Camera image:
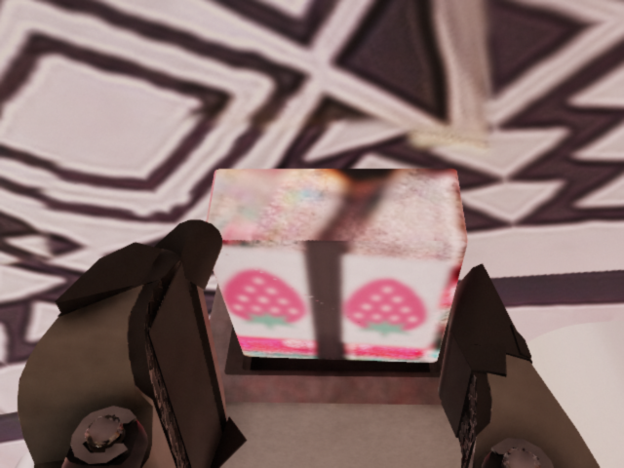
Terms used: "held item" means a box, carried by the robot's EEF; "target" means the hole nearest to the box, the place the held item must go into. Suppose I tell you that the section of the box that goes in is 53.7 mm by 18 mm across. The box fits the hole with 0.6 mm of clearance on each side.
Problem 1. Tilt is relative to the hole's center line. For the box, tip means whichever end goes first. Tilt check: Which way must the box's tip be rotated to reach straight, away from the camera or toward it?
The tip must be rotated 15° toward the camera.
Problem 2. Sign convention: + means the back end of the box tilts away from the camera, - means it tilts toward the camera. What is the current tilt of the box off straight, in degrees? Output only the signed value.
-15
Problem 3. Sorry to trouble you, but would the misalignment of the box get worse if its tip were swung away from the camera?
Yes
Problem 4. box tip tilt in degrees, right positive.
-2
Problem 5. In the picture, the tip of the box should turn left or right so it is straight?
right
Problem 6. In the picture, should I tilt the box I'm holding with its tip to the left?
No
